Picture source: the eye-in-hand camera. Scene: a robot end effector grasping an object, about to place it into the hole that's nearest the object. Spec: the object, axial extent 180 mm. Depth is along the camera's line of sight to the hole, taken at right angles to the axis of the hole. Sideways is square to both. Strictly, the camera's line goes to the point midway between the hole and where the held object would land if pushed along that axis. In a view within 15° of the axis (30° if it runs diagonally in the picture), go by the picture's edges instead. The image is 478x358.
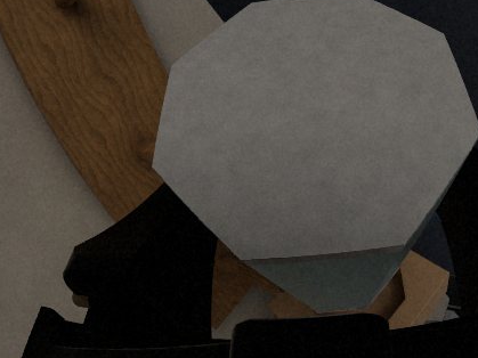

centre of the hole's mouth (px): [356, 288]
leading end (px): [337, 254]

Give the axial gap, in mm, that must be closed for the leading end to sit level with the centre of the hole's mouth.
Hard to tell at this size: about 51 to 85 mm. A closer look would settle it.
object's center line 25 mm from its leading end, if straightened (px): [328, 239]
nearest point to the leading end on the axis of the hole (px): [336, 254]

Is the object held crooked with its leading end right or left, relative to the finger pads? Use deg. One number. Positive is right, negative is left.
-1

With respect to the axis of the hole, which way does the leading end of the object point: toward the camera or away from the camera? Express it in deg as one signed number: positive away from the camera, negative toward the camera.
+15

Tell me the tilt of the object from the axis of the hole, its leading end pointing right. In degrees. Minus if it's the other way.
-4

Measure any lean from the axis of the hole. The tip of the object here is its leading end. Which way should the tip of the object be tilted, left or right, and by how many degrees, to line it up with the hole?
Right, 4 degrees
